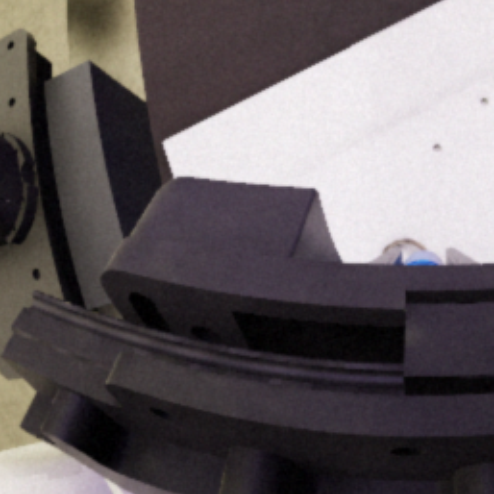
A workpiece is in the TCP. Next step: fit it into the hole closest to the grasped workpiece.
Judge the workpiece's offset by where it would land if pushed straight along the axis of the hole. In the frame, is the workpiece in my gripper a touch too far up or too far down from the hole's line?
down
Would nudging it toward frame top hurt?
No
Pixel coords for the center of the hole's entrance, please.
(405, 264)
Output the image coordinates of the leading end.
(423, 270)
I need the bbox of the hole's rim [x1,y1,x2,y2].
[383, 243, 427, 285]
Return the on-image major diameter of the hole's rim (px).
44 px
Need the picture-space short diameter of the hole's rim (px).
41 px
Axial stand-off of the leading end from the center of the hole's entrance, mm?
Unclear when looking along the axis: roughly 0 to 18 mm. A look from the side would help.
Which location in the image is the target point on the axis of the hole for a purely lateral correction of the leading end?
(403, 264)
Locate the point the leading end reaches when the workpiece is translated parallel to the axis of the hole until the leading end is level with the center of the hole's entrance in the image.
(424, 269)
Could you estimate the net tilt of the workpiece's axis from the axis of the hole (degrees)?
5 degrees
